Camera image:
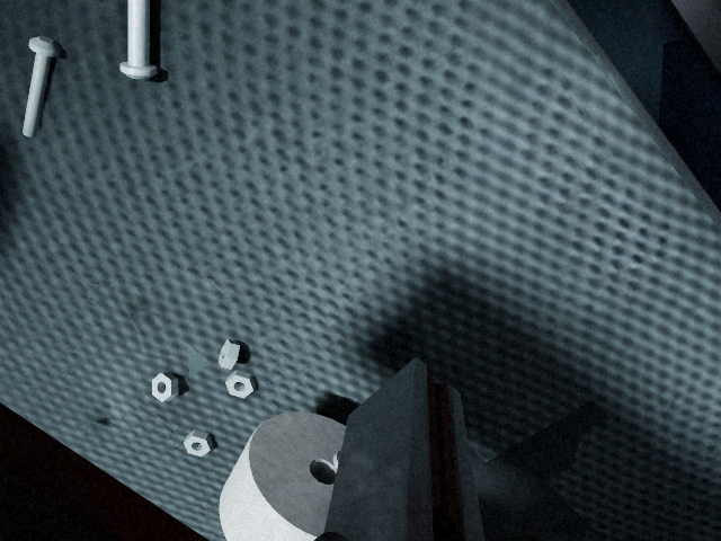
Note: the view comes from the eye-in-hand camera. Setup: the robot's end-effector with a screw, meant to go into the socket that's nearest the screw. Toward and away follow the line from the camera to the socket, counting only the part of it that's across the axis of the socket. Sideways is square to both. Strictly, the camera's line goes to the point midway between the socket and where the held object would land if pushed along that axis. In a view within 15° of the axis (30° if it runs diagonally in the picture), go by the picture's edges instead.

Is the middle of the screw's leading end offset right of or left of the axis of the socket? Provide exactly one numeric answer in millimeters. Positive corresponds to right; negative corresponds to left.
3
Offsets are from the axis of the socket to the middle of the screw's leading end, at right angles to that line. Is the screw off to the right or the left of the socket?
It's off to the right.
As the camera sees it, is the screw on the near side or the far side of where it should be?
the far side
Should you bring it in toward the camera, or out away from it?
In toward the camera
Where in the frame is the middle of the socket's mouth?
(324, 471)
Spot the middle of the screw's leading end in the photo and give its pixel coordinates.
(339, 467)
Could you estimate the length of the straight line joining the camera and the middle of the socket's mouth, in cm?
17.3 cm
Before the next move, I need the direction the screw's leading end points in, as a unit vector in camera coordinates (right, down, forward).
[-0.67, 0.63, 0.39]
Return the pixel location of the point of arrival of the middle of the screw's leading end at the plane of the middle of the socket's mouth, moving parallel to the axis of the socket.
(337, 470)
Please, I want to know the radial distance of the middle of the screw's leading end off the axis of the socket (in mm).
4
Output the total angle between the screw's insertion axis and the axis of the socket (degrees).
16
